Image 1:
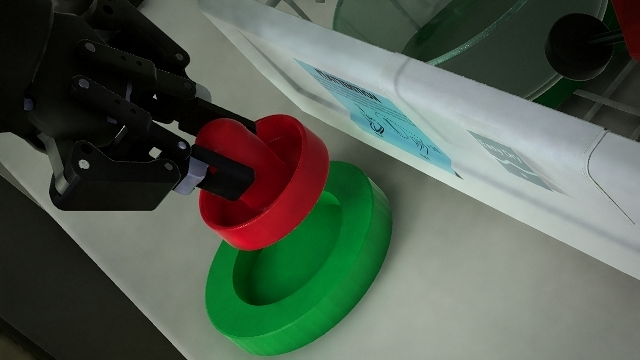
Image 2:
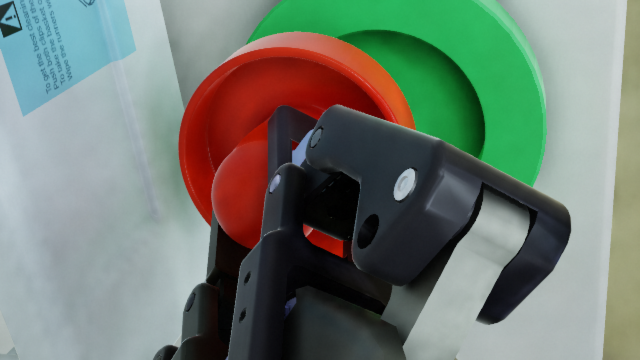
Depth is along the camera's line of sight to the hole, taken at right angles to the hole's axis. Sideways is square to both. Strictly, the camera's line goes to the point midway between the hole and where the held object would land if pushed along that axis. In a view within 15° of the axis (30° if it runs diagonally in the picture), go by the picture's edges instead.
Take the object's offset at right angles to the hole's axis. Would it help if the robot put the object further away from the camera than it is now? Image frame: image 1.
Yes
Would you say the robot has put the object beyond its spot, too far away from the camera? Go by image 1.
No
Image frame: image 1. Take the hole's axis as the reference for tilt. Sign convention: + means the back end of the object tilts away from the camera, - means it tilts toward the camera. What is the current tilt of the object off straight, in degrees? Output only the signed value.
-3.4
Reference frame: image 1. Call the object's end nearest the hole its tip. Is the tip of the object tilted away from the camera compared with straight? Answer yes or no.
yes
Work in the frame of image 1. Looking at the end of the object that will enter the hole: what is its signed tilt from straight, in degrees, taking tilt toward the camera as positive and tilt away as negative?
-3.4°
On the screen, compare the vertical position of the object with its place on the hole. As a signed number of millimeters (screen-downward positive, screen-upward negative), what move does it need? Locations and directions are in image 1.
+18.1 mm
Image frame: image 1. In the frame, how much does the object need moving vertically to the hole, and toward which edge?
18.1 mm, toward the bottom edge
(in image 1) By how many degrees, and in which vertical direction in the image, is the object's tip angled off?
2.2° up
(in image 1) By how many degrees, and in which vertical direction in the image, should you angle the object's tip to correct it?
2.2° down
